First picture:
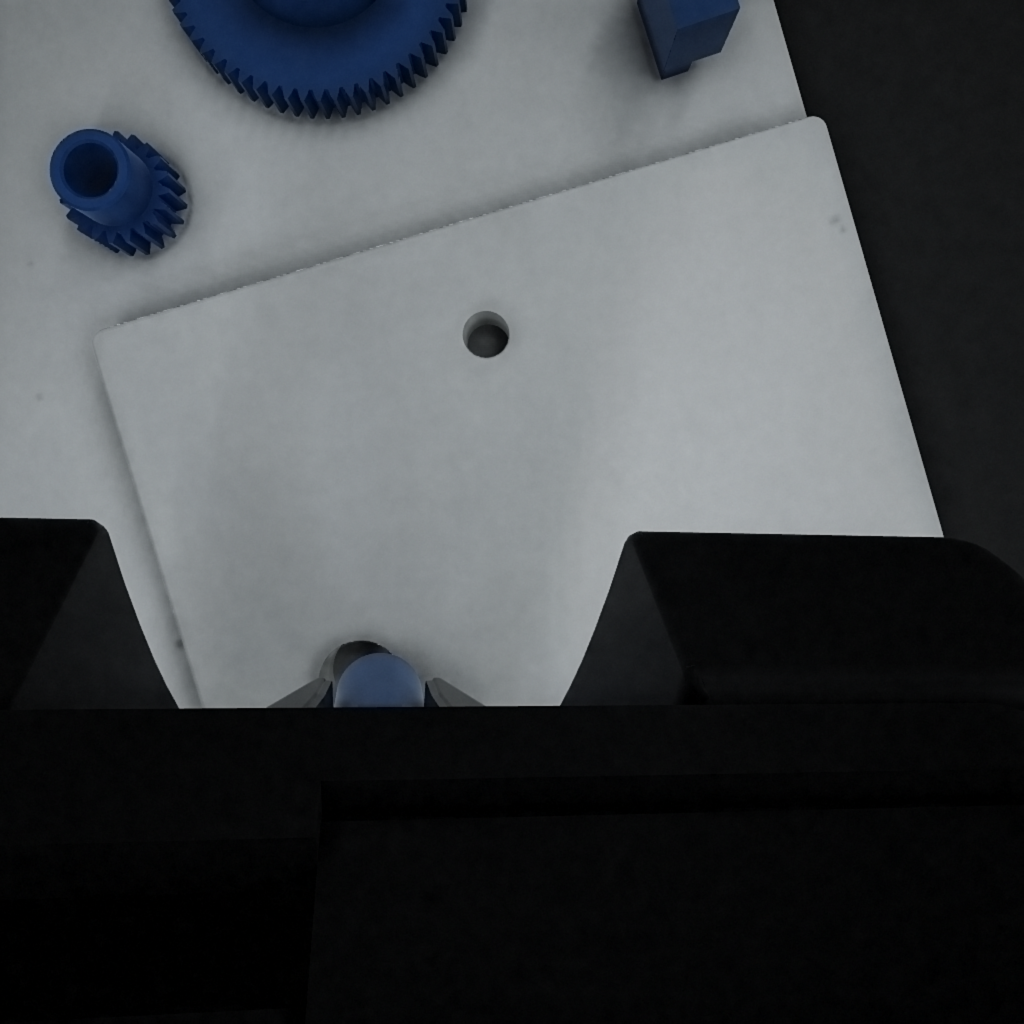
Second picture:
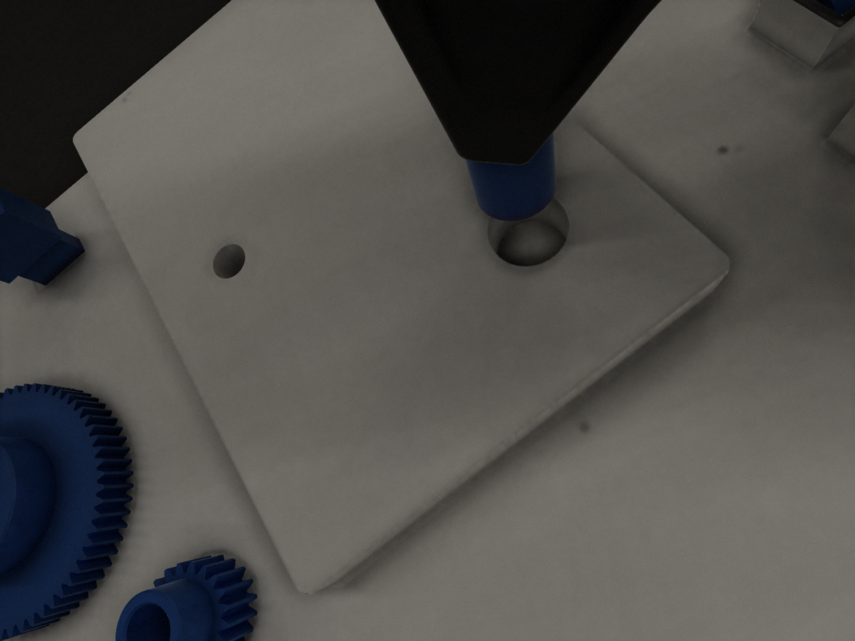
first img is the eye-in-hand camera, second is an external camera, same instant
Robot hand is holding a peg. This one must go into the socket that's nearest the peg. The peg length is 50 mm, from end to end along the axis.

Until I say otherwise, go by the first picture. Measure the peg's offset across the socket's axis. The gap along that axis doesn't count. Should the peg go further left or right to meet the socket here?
left
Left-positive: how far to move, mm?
5 mm
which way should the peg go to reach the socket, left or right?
left
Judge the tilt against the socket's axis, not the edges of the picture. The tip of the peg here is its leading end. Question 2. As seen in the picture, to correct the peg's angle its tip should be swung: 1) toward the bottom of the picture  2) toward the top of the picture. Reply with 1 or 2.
1
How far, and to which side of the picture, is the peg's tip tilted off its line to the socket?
8° to the left
